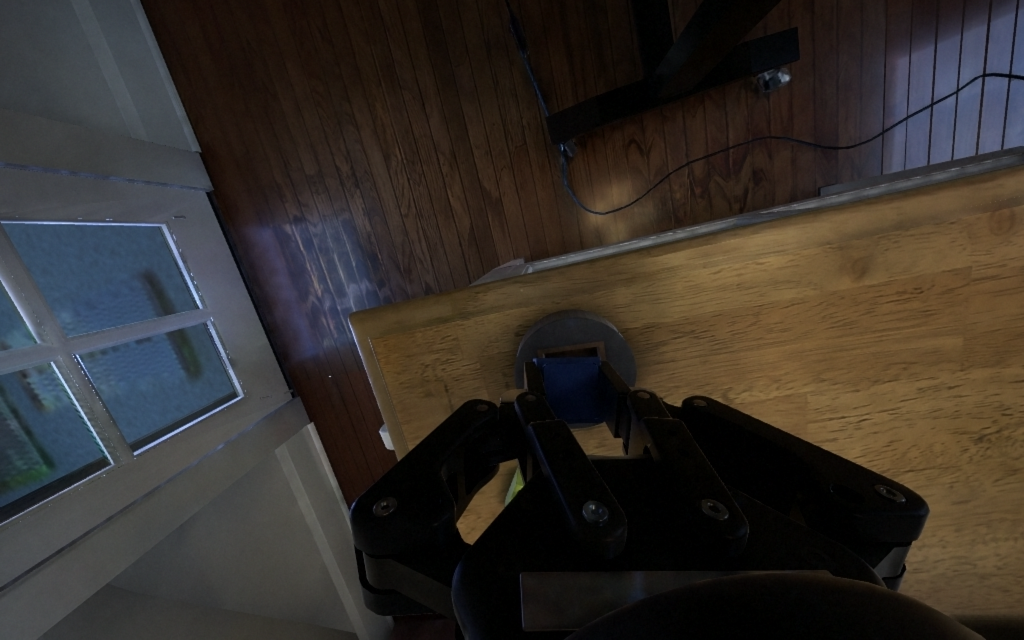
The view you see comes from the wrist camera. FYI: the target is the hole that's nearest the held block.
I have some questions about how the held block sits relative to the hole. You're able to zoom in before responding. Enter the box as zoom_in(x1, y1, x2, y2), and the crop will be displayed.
zoom_in(480, 290, 650, 460)
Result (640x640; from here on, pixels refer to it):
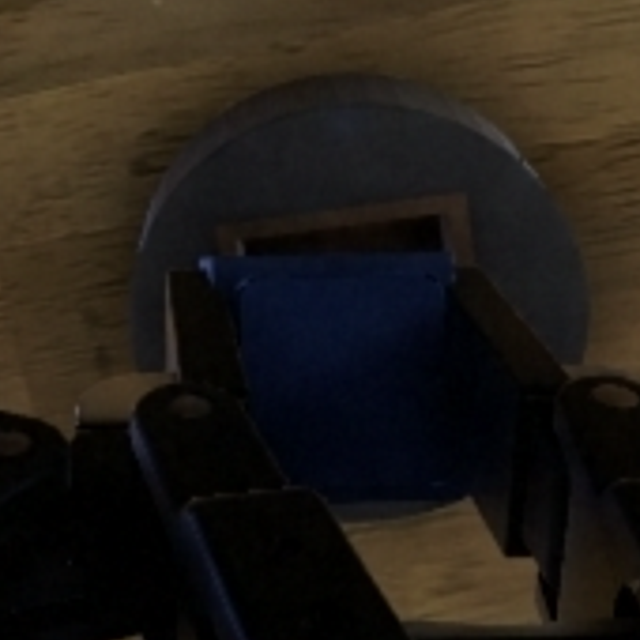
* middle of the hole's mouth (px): [355, 323]
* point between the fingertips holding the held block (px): [318, 328]
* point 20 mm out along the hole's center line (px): [367, 382]
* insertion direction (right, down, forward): [0.10, -0.25, 0.96]
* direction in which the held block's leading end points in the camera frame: [-0.02, 0.12, 0.99]
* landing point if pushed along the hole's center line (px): [305, 310]
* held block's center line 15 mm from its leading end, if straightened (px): [317, 416]
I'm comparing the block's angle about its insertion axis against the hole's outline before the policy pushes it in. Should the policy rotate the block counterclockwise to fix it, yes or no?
Yes.
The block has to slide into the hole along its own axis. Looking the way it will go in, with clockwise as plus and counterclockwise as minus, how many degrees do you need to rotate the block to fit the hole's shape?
-8°
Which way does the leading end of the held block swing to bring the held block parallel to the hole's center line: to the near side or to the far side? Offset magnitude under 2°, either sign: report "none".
near side
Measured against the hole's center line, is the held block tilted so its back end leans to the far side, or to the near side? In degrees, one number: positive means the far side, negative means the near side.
-20
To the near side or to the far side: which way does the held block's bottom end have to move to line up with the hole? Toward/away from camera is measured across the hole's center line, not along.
far side
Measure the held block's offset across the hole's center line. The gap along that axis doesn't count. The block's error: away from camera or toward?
Toward the camera.
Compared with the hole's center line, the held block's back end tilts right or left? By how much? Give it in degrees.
10° right
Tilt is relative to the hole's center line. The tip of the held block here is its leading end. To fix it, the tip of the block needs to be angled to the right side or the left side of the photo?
It needs to be angled to the right side.
